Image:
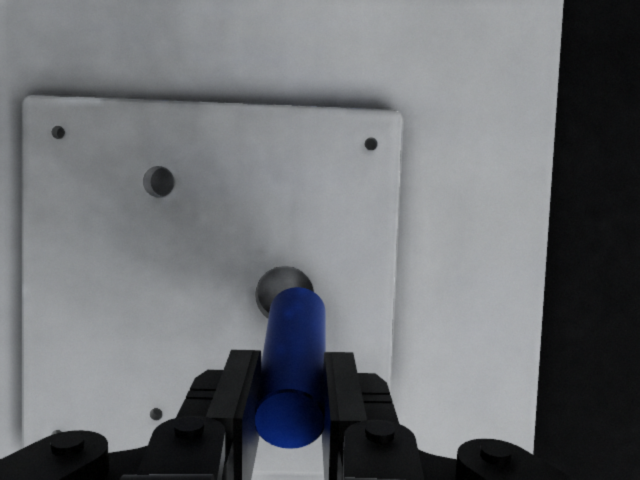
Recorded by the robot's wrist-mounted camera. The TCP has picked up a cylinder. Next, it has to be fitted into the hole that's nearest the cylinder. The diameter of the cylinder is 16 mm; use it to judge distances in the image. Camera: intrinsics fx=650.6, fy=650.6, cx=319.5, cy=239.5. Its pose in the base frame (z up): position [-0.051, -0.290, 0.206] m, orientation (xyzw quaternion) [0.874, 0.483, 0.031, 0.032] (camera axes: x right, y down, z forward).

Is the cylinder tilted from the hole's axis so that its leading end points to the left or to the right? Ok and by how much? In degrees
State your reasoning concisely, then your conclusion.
Leading end at (297, 311)
30 mm back along its center line: (293, 371)
If it were straight, that would be at (296, 335)
The difference has a component of 3.5 px to the left
At about 4.11 px/mm, that's 3.5 / 4.11 = 0.9 mm
Its tail end leans asin(0.9 / 30) = 2° that way, so its leading end points to the right
So: Right, 2°
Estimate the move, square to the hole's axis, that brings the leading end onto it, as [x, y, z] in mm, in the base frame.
[-5.2, -1.4, 0.0]
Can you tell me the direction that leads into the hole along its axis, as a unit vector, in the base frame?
[0.00, 0.00, -1.00]
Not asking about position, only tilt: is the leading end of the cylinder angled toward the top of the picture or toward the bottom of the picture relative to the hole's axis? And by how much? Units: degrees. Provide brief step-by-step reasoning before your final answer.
Leading end at (297, 311)
30 mm back along its center line: (293, 371)
If it were straight, that would be at (296, 335)
The difference has a component of 37.0 px toward the bottom of the picture
At about 4.03 px/mm, that's 37.0 / 4.03 = 9.2 mm
Its tail end leans asin(9.2 / 30) = 18° that way, so its leading end points toward the top of the picture
So: Up, 18°
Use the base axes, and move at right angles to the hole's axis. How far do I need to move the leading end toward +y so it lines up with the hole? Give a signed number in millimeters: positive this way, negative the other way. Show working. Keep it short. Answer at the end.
Move to the right ≈ -4.0 mm, along [0.53, 0.85, 0.00]
Move toward the bottom of the picture ≈ -3.7 mm, along [0.85, -0.53, 0.00]
y: -4.0 × 0.85 + -3.7 × -0.53 = -1.4 mm
So: -1.4
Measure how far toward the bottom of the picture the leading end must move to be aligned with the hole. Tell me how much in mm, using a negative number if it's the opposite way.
-3.7
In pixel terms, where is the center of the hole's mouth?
(284, 295)
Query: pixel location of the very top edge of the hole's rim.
(284, 266)
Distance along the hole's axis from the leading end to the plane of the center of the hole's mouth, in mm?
Can't tell exactly when looking along the axis: about 0 to 19 mm. A side view would help.
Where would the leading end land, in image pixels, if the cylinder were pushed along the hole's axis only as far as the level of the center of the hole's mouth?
(297, 307)
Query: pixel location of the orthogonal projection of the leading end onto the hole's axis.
(283, 298)
